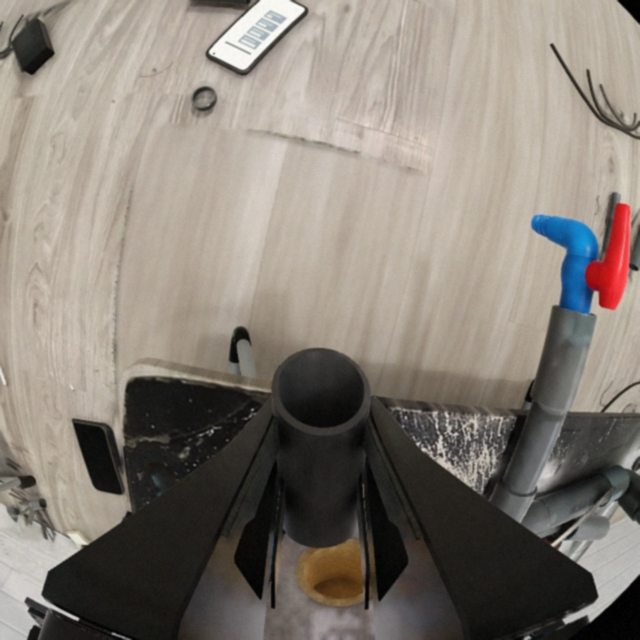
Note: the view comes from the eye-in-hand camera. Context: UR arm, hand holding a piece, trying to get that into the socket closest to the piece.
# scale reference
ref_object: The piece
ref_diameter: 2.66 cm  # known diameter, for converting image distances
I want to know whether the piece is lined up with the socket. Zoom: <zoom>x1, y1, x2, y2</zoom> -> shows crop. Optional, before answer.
<zoom>140, 310, 470, 640</zoom>
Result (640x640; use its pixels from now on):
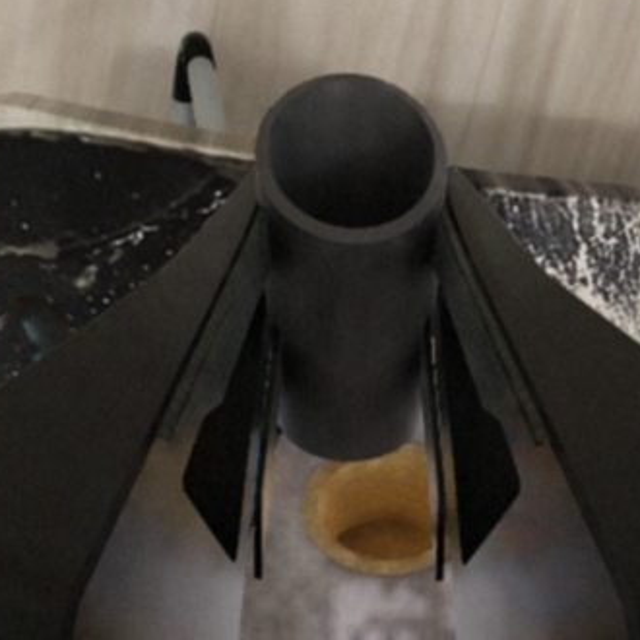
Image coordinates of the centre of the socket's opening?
(388, 503)
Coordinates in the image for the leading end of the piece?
(349, 406)
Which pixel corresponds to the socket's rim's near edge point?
(388, 560)
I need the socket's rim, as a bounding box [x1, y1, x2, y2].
[318, 453, 458, 560]
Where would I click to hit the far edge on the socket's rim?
(388, 453)
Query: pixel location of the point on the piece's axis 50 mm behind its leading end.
(351, 168)
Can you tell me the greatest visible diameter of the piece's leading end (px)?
148 px
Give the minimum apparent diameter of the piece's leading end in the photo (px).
105 px
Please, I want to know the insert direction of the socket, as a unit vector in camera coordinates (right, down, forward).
[0.01, 0.97, 0.24]
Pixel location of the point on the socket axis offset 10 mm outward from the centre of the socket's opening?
(390, 479)
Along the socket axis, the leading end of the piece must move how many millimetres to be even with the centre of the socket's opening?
32.4 mm
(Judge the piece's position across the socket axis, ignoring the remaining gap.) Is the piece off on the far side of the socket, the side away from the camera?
Yes
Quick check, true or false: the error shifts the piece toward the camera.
False
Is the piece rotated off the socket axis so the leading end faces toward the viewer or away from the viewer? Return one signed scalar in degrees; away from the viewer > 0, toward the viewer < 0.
0
